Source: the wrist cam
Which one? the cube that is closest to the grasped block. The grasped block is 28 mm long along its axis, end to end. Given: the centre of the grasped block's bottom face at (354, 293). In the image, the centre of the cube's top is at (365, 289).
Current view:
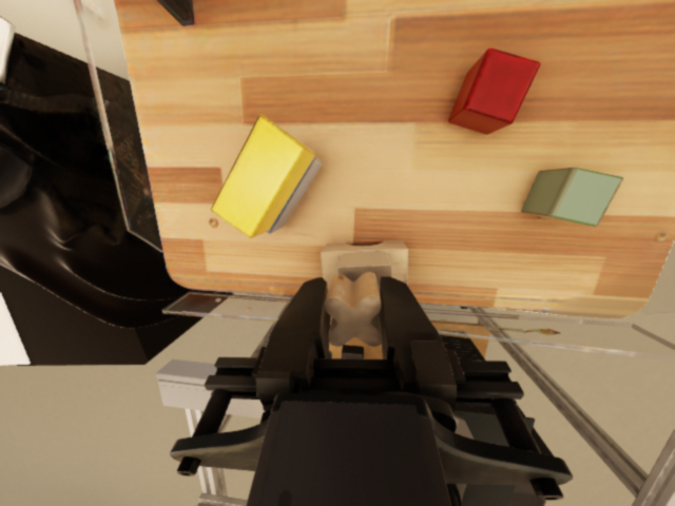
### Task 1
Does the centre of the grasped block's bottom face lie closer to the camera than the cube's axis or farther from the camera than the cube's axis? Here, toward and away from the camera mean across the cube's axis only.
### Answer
closer
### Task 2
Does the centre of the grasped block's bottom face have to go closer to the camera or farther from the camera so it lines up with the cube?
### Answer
farther
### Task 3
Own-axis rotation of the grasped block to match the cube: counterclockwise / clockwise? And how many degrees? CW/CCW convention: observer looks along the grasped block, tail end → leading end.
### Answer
0°
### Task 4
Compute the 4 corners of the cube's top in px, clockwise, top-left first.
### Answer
(337, 266), (391, 264), (392, 311), (341, 312)
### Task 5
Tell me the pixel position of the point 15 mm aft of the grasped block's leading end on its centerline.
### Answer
(354, 307)
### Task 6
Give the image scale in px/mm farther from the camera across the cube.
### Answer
1.6
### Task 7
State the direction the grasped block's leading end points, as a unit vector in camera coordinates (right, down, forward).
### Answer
[0.09, -0.27, 0.96]
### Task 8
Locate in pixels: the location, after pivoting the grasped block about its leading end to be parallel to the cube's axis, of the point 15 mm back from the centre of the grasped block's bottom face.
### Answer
(353, 307)
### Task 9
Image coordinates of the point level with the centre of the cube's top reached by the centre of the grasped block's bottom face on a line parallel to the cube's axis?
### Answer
(355, 286)
